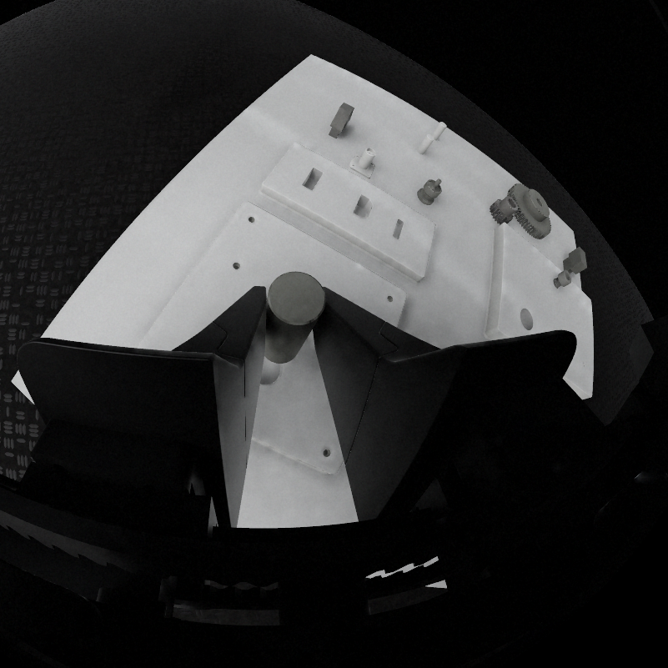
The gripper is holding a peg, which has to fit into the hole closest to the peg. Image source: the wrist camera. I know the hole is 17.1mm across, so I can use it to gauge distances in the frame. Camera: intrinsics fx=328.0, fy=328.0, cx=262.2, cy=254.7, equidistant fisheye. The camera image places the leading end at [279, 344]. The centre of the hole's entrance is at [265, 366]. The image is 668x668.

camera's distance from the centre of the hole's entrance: 15.5 cm
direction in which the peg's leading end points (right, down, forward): [-0.05, 0.51, 0.86]
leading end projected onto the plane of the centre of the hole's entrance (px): [269, 354]
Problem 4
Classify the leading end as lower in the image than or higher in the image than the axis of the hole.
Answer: higher
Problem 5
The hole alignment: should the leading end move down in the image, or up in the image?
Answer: down
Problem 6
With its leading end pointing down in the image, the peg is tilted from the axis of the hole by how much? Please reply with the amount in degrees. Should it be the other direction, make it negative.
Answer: 3
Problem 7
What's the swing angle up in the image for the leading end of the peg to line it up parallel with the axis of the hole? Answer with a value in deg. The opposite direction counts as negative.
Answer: 3
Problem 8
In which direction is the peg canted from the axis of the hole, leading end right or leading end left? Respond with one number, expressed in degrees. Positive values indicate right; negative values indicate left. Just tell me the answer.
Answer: 7
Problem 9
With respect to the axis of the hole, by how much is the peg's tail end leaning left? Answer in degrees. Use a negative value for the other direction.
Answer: 7
